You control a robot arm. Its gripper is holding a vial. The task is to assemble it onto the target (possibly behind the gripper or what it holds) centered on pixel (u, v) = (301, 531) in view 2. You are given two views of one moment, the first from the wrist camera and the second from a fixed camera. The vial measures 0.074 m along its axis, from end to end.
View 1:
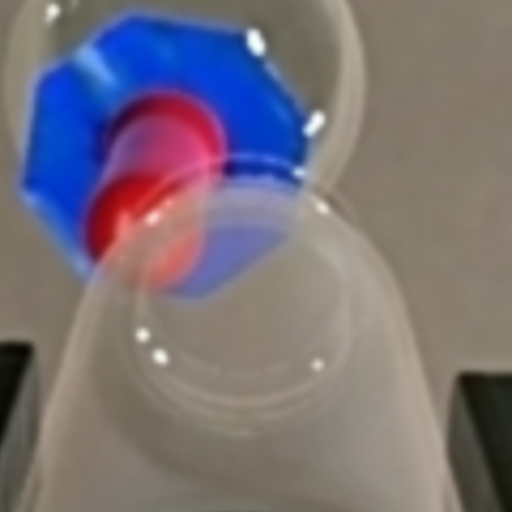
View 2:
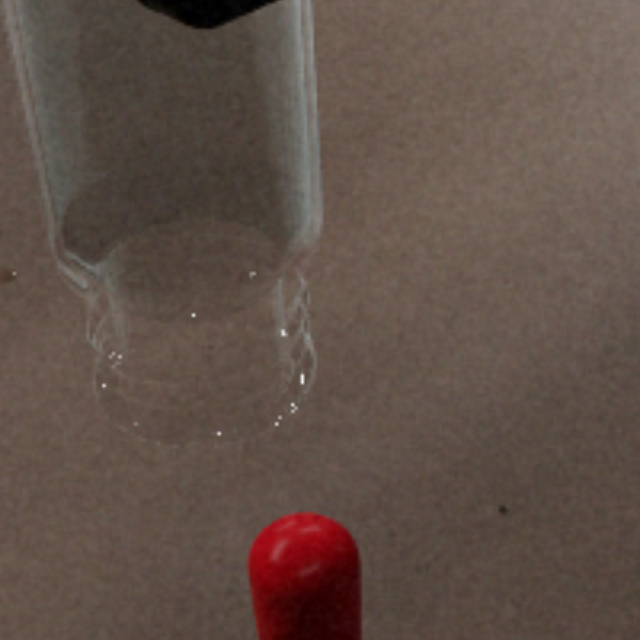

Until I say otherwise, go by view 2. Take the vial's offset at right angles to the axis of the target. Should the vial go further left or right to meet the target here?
right

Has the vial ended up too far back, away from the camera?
Yes

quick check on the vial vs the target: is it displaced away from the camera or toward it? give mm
away from the camera, 7.0 mm
